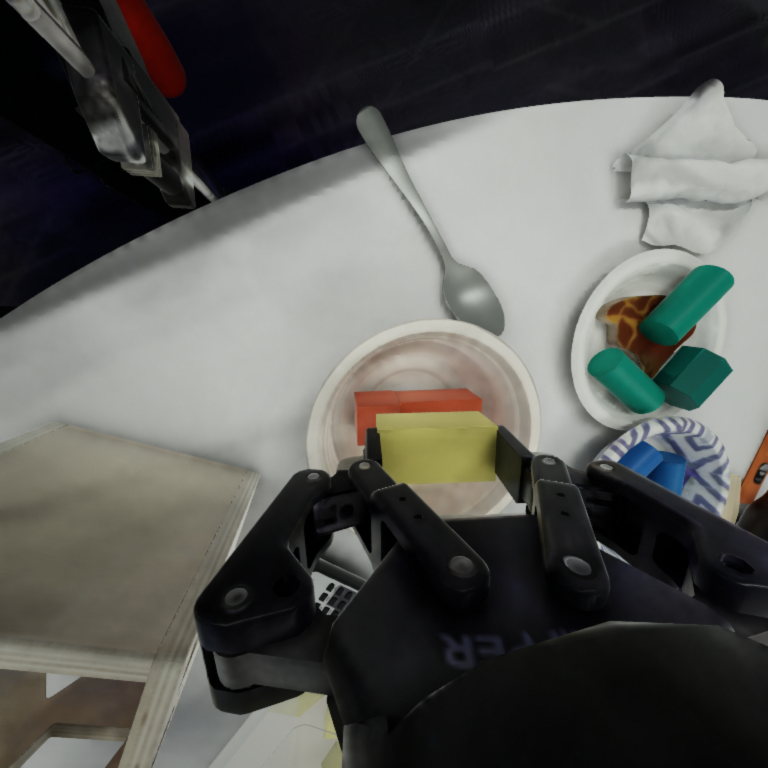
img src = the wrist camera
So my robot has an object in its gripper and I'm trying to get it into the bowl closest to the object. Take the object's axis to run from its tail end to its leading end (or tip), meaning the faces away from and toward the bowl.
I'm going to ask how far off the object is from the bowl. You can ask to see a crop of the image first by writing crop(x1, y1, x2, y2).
crop(210, 190, 600, 580)
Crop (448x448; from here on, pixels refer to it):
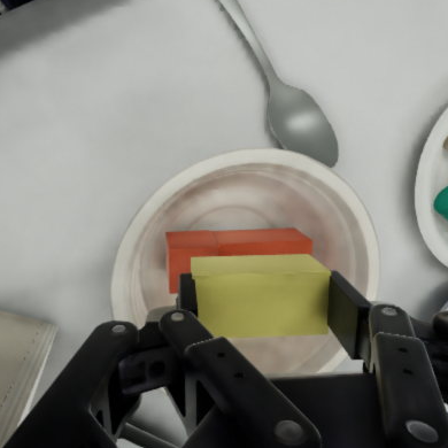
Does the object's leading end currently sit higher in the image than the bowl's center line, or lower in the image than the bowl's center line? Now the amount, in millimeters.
10 mm higher
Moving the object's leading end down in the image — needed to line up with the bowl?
Yes
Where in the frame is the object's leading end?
(249, 282)
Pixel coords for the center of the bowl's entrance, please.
(253, 290)
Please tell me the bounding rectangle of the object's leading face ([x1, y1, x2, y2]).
[190, 253, 308, 311]
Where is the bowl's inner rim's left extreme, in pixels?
(125, 299)
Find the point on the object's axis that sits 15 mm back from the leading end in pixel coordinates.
(255, 293)
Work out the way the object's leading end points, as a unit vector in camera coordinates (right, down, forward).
[-0.05, -0.18, 0.98]
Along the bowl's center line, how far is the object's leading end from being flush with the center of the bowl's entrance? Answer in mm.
14 mm
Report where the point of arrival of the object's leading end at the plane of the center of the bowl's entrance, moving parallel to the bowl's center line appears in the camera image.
(241, 273)
